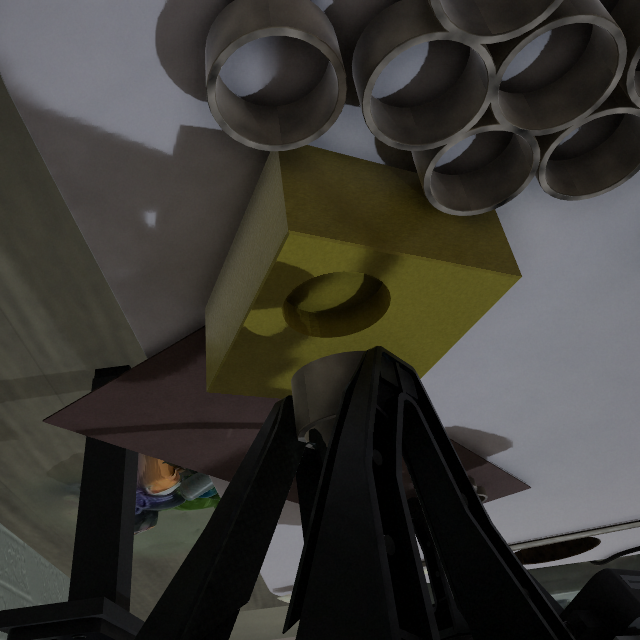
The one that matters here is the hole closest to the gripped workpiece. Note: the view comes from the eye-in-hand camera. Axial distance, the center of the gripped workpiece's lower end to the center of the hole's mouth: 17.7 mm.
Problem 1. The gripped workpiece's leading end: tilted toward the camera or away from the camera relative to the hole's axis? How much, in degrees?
toward, 6 deg
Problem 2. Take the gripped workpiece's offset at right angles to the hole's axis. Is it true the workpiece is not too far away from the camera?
No
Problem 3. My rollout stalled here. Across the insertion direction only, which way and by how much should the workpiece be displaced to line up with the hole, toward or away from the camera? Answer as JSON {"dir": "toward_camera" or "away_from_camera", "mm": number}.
{"dir": "toward_camera", "mm": 3}
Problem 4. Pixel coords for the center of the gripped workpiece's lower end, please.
(346, 376)
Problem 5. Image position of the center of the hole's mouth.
(336, 307)
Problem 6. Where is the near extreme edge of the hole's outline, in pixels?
(330, 272)
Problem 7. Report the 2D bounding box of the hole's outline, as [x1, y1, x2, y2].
[282, 271, 390, 337]
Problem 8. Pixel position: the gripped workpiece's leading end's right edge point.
(402, 367)
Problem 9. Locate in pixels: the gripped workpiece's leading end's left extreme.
(291, 385)
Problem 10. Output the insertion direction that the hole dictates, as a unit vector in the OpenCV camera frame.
[-0.12, -0.81, 0.57]
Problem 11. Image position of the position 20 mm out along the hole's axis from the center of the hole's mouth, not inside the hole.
(349, 379)
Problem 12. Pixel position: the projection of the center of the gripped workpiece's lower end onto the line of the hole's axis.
(347, 370)
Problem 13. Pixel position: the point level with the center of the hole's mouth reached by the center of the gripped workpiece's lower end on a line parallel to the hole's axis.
(336, 313)
